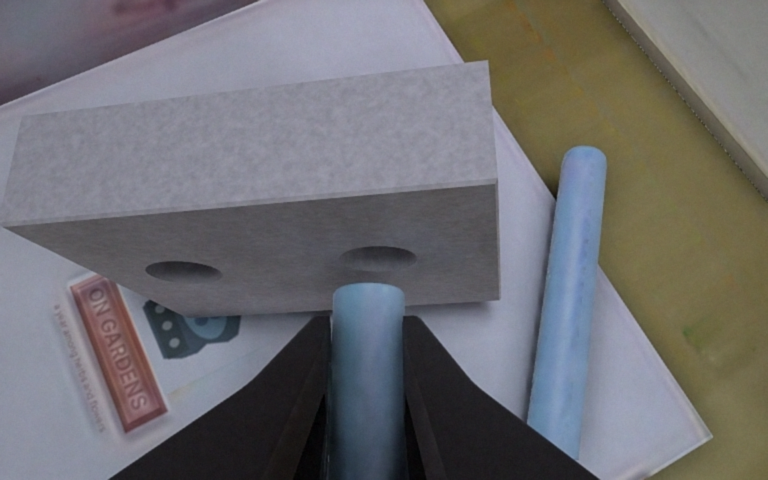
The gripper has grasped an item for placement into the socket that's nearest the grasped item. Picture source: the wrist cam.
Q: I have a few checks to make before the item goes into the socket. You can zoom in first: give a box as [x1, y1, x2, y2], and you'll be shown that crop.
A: [120, 80, 520, 480]
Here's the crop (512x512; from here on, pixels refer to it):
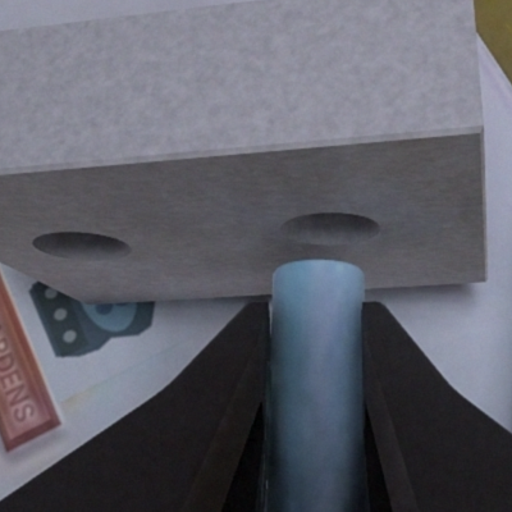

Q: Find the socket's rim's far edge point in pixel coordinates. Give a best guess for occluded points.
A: [330, 245]

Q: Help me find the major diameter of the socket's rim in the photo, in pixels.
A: 100 px

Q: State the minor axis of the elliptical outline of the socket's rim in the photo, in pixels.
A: 32 px

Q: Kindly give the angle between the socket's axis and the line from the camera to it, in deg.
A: 71 degrees

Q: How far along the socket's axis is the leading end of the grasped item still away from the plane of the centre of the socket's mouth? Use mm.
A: 5.3 mm

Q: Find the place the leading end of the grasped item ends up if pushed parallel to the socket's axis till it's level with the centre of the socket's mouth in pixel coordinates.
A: [318, 238]

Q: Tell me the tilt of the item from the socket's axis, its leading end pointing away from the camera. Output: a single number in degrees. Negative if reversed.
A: 0

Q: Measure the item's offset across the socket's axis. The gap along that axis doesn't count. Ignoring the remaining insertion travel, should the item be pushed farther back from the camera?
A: No.
